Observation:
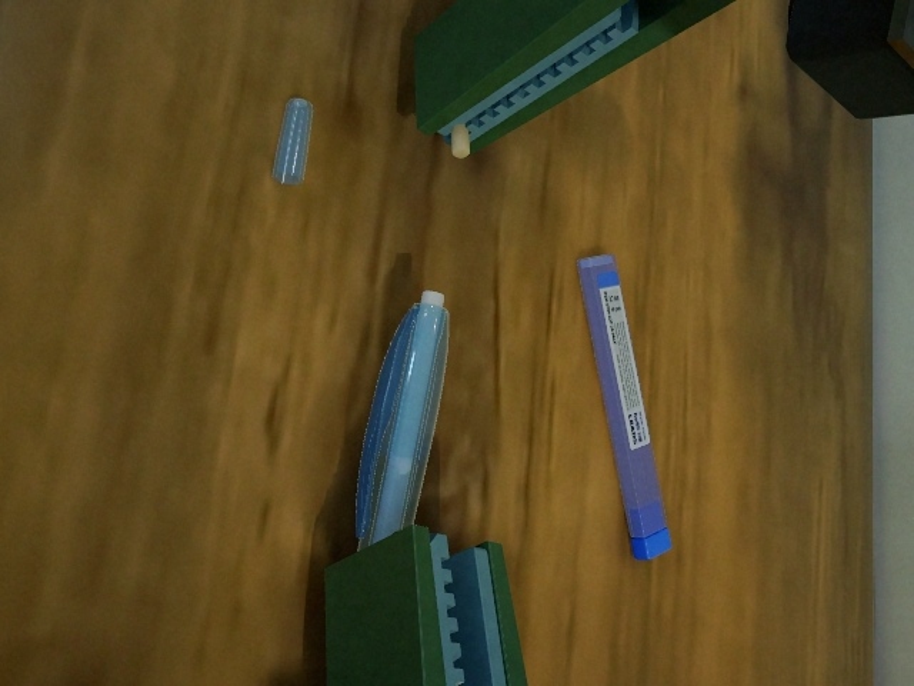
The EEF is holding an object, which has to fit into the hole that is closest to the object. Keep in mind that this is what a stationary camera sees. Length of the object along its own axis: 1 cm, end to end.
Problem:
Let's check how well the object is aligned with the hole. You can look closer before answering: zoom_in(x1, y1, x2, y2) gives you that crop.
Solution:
zoom_in(320, 110, 590, 380)
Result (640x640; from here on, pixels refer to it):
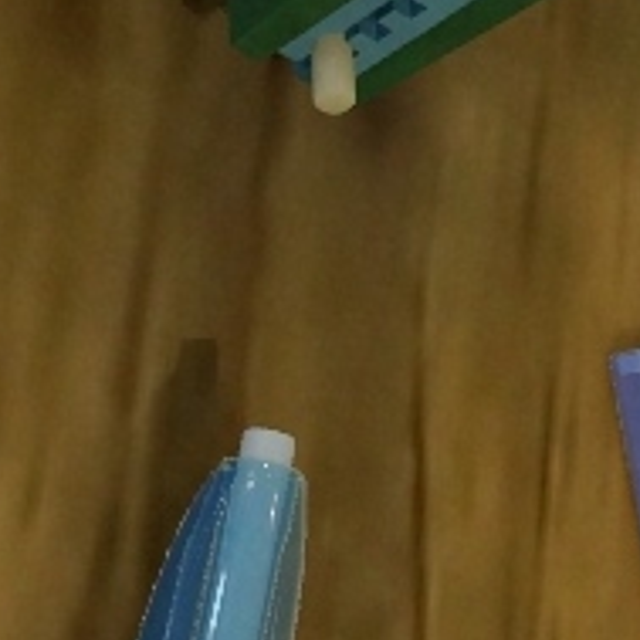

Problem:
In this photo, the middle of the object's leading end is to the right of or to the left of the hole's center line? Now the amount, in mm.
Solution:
Right, 0.1 mm

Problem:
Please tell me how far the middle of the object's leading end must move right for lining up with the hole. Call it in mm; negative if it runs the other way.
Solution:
-0.1

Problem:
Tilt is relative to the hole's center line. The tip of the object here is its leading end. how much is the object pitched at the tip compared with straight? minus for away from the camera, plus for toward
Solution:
+14.9°

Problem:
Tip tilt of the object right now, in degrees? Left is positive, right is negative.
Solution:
-11.7°

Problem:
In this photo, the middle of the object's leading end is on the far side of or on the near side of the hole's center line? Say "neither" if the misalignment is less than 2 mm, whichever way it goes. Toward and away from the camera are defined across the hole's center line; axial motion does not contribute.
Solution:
neither
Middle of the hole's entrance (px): [269, 436]
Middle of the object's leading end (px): [334, 103]
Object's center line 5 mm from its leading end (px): [331, 54]
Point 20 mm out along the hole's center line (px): [313, 206]

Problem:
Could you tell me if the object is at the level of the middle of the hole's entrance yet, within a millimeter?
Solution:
No
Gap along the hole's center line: 29.7 mm
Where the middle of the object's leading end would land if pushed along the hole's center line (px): [270, 440]
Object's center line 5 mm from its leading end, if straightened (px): [345, 48]
